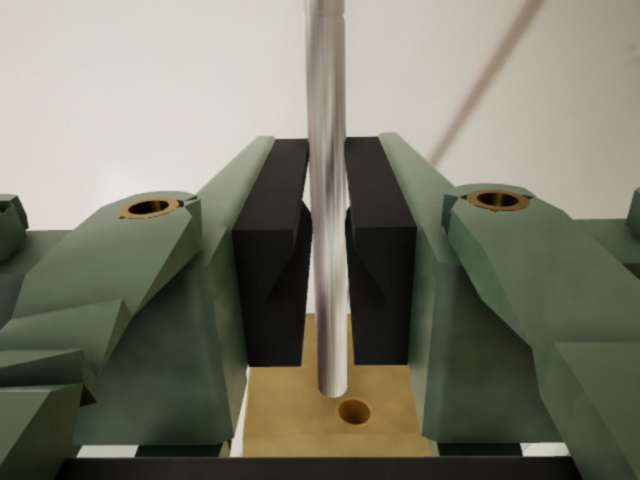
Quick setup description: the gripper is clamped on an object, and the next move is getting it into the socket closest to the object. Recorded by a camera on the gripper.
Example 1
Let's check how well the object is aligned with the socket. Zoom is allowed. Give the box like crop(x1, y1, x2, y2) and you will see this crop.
crop(220, 260, 410, 450)
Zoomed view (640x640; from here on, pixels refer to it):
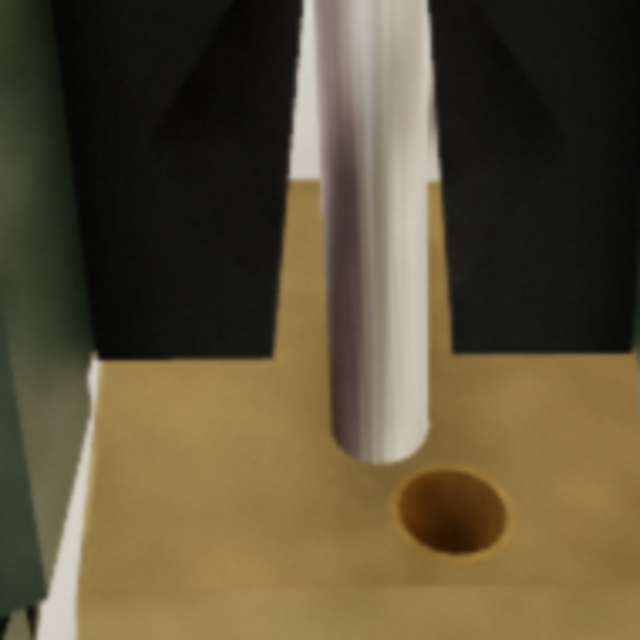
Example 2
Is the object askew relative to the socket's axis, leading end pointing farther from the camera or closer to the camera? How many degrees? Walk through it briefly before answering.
Leading end at (379, 430)
30 mm back along its center line: (372, 132)
If it were straight, that would be at (409, 130)
The difference has a component of 4.5 px closer to the camera
At about 7.21 px/mm, that's 4.5 / 7.21 = 0.6 mm
Its tail end leans asin(0.6 / 30) = 1° that way, so its leading end points farther from the camera
Answer: Farther, 1 degree
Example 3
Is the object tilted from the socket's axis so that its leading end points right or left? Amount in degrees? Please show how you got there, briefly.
Leading end at (379, 430)
30 mm back along its center line: (372, 132)
If it were straight, that would be at (409, 130)
The difference has a component of 36.5 px left
At about 13.18 px/mm, that's 36.5 / 13.18 = 2.8 mm
Its tail end leans asin(2.8 / 30) = 5° that way, so its leading end points right
Answer: Right, 5 degrees
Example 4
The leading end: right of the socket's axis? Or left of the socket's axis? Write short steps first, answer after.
Leading end at (379, 430), socket at (452, 510)
Gap along the axis ≈ 7.7 mm
Pushed straight in, it lands at (372, 497)
Its miss has a component of 81.1 px left
Scale that way ≈ 11.62 px/mm
Offset = 81.1 / 11.62 = 7.0 mm
Answer: Left
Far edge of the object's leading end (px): (384, 395)
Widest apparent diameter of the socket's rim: 110 px
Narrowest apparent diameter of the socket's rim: 83 px
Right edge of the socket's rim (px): (507, 519)
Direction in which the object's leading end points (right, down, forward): [0.03, 0.90, 0.44]
